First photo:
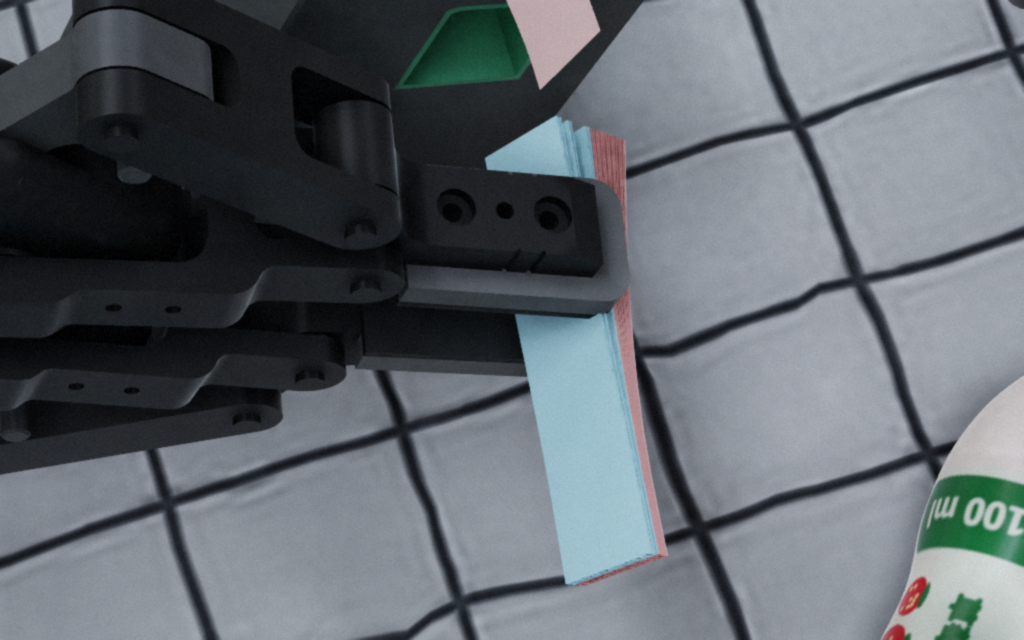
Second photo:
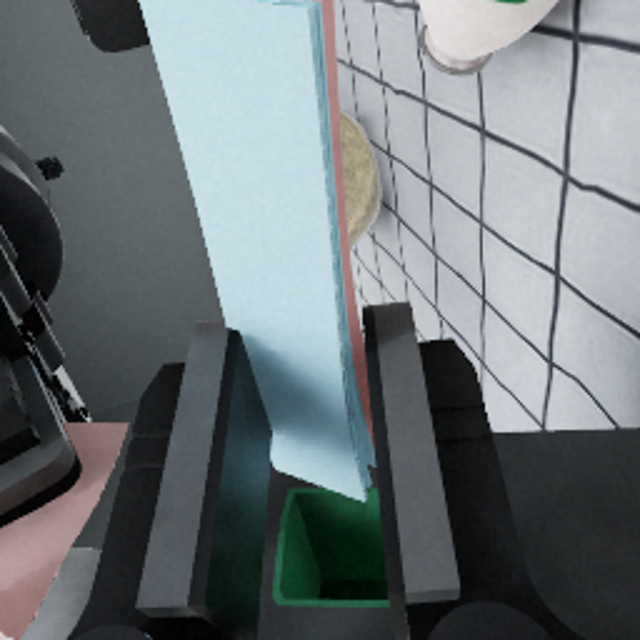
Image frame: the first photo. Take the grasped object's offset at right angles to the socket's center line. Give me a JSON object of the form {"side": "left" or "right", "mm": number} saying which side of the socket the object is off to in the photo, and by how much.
{"side": "right", "mm": 6.1}
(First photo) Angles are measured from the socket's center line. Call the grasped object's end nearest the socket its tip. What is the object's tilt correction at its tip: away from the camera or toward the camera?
The tip needs 3° toward the camera.
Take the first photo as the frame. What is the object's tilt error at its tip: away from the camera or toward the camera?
The tip is off by 3° away from the camera.
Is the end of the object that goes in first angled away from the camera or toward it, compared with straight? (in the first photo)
away
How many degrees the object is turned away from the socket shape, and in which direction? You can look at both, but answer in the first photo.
20° clockwise
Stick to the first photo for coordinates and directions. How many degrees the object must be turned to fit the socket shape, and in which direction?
20° counterclockwise
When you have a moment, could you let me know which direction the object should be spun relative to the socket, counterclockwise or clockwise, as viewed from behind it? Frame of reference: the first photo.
Counterclockwise
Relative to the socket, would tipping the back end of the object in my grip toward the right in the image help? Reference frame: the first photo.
Yes
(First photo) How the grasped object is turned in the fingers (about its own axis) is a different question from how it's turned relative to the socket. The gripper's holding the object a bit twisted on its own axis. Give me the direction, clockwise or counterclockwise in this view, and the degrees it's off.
Clockwise, 25°
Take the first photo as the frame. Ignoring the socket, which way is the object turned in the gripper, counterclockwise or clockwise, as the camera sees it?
It's turned clockwise in the gripper.
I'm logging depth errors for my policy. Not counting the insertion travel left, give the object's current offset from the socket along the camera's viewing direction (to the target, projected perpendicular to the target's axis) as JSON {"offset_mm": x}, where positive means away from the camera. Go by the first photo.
{"offset_mm": 3.8}
